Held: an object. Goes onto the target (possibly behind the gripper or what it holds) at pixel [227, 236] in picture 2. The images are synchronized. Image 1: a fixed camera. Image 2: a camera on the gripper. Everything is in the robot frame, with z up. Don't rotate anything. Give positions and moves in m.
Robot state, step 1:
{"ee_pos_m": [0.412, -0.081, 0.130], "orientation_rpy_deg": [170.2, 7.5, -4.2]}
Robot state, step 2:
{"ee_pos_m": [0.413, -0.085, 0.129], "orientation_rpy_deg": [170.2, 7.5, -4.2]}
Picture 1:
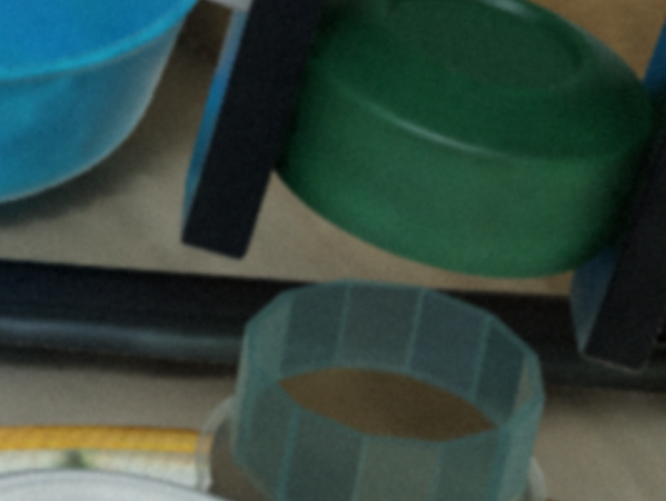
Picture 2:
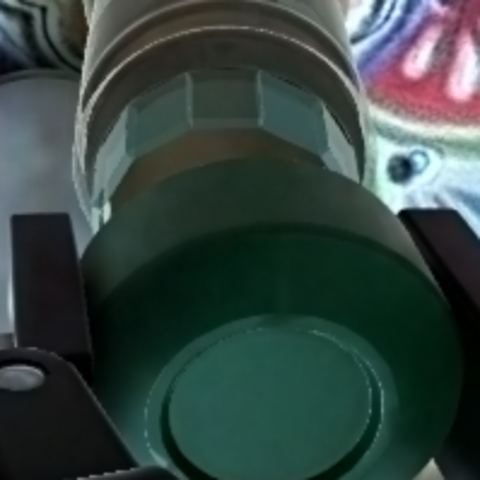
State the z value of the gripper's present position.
0.129
